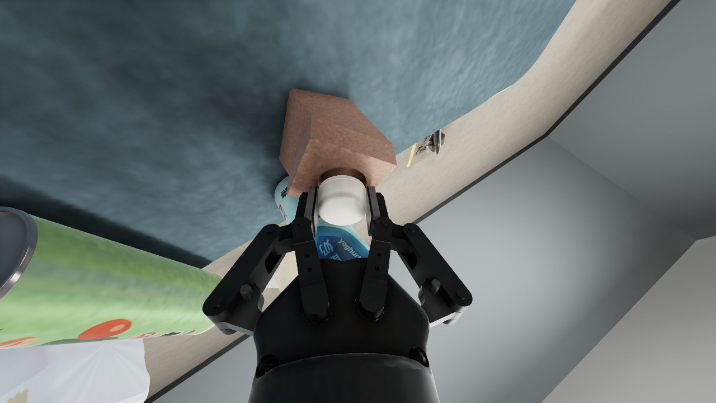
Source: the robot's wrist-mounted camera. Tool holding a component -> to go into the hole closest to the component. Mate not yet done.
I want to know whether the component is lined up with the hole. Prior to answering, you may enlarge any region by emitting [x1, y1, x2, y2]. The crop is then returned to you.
[280, 160, 380, 260]
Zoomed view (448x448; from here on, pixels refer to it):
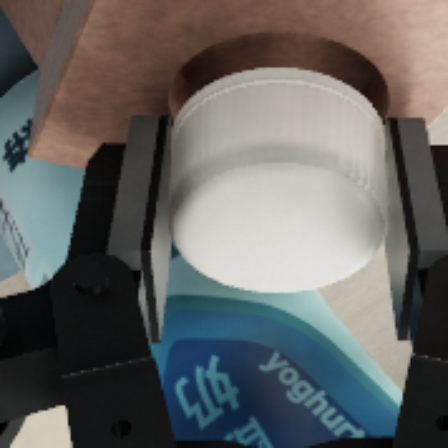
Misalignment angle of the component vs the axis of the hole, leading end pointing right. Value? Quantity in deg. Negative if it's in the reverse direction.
0
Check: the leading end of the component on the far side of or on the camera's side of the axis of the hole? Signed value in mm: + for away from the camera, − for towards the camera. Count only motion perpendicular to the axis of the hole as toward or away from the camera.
+4
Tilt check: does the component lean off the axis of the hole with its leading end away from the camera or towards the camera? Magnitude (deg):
8 degrees away
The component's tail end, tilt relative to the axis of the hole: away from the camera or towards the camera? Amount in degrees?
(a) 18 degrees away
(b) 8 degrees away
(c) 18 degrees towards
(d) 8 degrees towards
d
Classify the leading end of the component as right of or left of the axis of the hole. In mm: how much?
0 mm
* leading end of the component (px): (278, 145)
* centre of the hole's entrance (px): (279, 105)
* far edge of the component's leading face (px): (279, 212)
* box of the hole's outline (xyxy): [168, 32, 389, 166]
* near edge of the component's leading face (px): (277, 66)
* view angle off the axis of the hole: 53 degrees
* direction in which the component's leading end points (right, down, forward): [-0.05, -0.76, 0.65]
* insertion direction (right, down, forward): [-0.05, -0.84, 0.54]
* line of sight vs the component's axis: 47 degrees
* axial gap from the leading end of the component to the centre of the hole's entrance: 6 mm
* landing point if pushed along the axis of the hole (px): (278, 119)
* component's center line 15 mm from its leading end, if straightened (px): (279, 213)
